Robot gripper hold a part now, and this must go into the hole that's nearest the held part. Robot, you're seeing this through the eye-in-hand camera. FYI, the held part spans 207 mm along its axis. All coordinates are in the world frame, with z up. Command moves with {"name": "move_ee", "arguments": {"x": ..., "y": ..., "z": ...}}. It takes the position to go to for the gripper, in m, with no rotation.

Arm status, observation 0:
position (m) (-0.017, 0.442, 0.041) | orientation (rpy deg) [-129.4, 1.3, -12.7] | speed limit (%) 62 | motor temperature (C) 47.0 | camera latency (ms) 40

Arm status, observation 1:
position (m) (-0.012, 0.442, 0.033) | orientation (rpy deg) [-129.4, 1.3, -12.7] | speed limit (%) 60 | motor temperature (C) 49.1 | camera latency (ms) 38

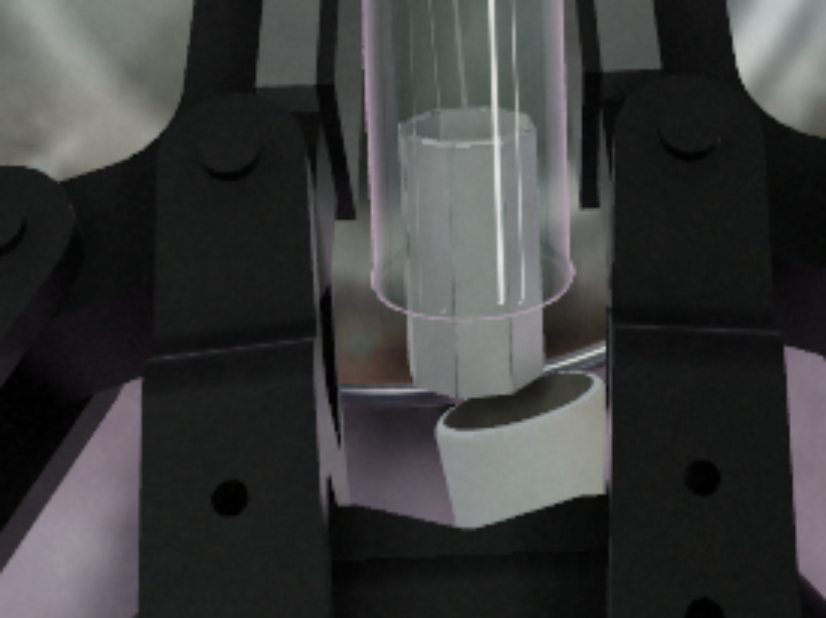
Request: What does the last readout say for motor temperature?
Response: 49.1 C
